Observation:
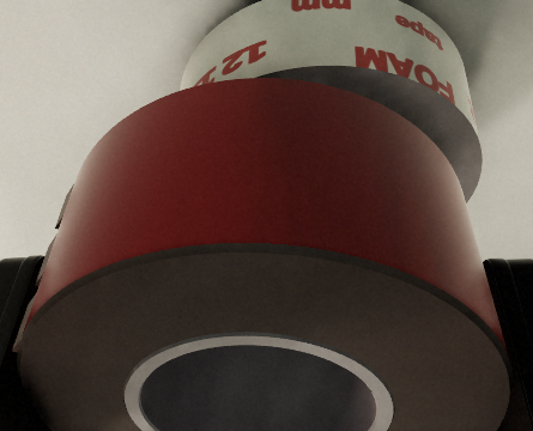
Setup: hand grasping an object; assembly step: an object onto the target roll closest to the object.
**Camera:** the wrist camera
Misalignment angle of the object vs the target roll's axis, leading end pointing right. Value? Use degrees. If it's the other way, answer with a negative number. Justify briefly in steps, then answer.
Leading end at (260, 240)
20 mm back along its center line: (255, 367)
If it were straight, that would be at (254, 380)
The difference has a component of 2.4 px right
At about 8.54 px/mm, that's 2.4 / 8.54 = 0.3 mm
Its back end leans asin(0.3 / 20) = 1° that way, so its leading end points left
So: -1
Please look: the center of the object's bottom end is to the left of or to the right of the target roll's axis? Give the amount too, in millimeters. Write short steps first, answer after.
Leading end at (260, 240), target roll at (319, 182)
Gap along the axis ≈ 12.9 mm
Pushed straight on, it lands at (263, 168)
Its miss has a component of 55.9 px left
Scale that way ≈ 6.73 px/mm
Offset = 55.9 / 6.73 = 8.3 mm
So: 8.3 mm left
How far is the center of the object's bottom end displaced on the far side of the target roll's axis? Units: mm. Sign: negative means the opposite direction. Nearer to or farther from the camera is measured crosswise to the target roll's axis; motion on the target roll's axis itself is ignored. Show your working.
Leading end at (260, 240), target roll at (319, 182)
Gap along the axis ≈ 12.9 mm
Pushed straight on, it lands at (263, 168)
Its miss has a component of 13.7 px to the near side
Scale that way ≈ 4.23 px/mm
Offset = 13.7 / 4.23 = 3.2 mm
So: -3.2
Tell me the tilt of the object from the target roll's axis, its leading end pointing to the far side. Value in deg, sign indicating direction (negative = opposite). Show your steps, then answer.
Leading end at (260, 240)
20 mm back along its center line: (255, 367)
If it were straight, that would be at (254, 380)
The difference has a component of 10.9 px to the near side
At about 3.32 px/mm, that's 10.9 / 3.32 = 3.3 mm
Its back end leans asin(3.3 / 20) = 9° that way, so its leading end points to the far side
So: +9
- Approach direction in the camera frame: [0.08, -0.81, 0.58]
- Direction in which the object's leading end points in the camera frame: [0.08, -0.70, 0.70]
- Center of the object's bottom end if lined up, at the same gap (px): (320, 254)
